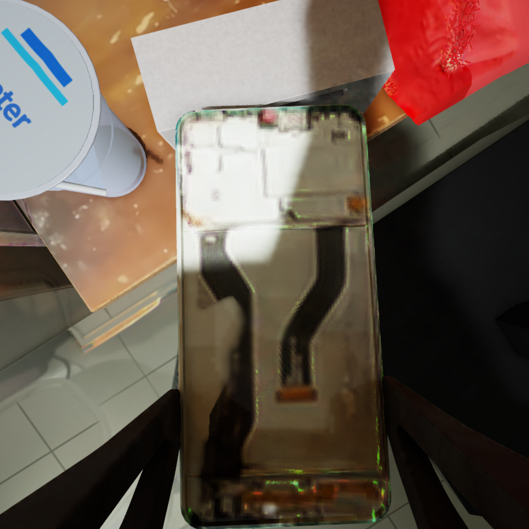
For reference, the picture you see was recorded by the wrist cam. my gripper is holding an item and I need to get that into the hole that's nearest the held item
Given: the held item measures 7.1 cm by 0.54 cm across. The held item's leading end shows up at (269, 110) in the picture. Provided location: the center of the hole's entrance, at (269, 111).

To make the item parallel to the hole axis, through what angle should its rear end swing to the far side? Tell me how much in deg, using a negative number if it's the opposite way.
9
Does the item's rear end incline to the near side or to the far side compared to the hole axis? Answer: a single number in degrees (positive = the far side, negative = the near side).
-9
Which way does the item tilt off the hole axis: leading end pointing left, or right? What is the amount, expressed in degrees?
right, 12°
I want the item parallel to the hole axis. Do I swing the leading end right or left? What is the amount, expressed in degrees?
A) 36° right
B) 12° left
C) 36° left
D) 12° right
B
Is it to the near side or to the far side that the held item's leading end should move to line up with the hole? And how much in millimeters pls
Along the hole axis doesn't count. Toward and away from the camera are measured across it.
far side, 22 mm
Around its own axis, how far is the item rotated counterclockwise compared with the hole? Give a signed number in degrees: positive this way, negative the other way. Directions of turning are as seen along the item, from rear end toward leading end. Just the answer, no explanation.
1
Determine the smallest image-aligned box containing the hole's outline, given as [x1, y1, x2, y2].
[190, 87, 348, 134]
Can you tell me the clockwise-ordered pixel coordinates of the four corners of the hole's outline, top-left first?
(190, 129), (348, 87), (344, 95), (194, 134)
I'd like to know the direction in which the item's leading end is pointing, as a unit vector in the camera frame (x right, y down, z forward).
[-0.04, -1.00, 0.08]
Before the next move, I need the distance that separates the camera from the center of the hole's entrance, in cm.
15.1 cm
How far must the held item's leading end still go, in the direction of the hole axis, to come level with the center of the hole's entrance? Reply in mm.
9 mm
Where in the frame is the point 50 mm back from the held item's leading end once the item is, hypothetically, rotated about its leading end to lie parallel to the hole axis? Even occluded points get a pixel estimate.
(303, 237)
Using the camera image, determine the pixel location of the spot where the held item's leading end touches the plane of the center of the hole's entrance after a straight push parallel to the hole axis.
(263, 86)
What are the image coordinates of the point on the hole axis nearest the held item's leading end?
(274, 131)
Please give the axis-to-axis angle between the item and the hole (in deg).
15°
